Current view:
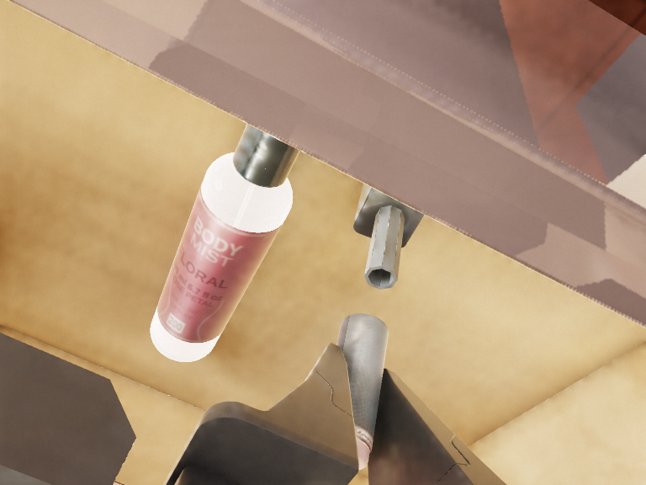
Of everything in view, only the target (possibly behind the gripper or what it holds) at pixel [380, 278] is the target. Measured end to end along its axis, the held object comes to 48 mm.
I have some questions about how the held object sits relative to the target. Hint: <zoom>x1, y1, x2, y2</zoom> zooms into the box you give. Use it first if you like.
<zoom>310, 240, 490, 420</zoom>
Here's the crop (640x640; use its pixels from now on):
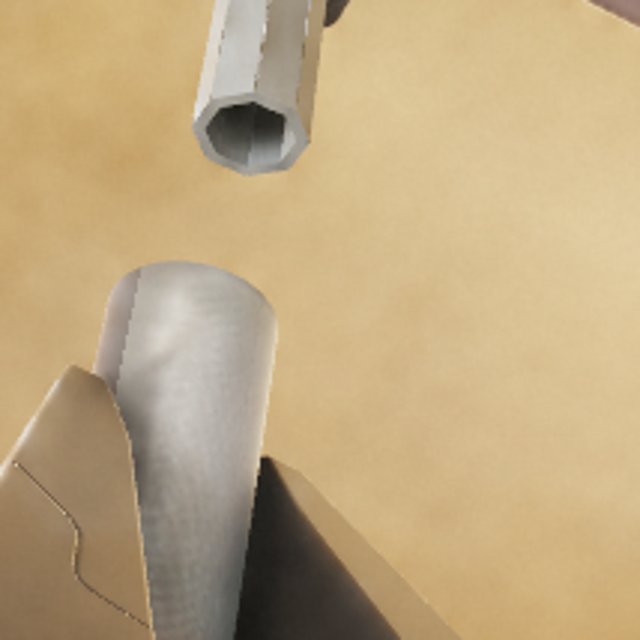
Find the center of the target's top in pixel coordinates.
[250, 135]
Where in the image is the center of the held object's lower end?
[192, 318]
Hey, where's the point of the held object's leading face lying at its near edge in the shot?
[200, 263]
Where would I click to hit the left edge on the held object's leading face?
[107, 302]
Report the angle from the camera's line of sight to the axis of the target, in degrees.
44
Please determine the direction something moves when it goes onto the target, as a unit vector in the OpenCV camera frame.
[0.20, -0.64, 0.74]
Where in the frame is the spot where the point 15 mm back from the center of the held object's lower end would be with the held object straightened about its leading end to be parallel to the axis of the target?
[170, 442]
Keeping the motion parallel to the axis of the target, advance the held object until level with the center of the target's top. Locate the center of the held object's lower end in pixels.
[222, 141]
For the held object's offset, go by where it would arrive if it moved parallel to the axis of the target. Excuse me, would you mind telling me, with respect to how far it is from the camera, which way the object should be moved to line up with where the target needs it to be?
Nearer the camera
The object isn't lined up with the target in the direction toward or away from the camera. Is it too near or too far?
Too far
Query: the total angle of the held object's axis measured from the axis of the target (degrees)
1
